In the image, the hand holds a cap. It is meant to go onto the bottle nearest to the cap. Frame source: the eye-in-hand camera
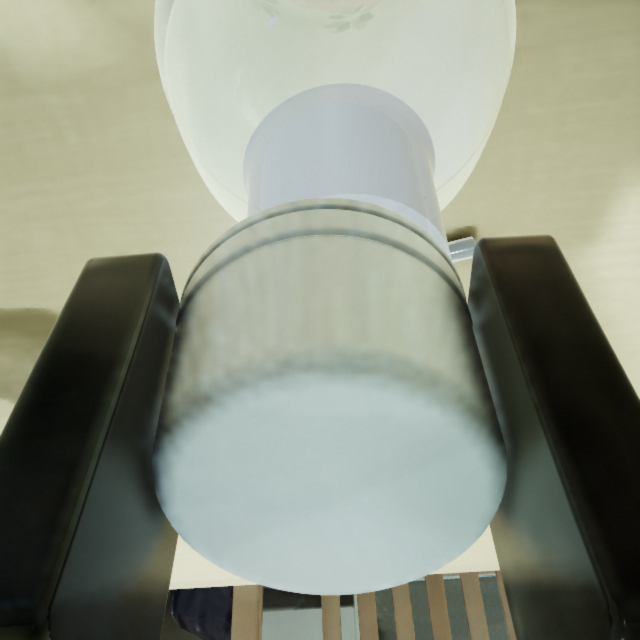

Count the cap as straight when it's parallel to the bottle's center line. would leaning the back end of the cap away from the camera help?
yes
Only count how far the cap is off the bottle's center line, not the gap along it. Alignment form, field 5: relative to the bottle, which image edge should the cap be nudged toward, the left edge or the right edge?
Right edge
